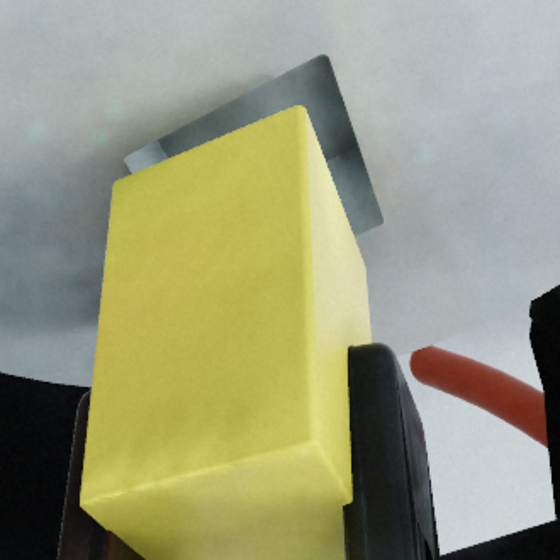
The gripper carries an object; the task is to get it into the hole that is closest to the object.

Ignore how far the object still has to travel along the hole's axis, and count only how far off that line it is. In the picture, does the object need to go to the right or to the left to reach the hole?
It needs to go to the right.
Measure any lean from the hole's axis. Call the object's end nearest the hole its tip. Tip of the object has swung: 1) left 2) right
2
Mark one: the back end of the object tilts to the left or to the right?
left
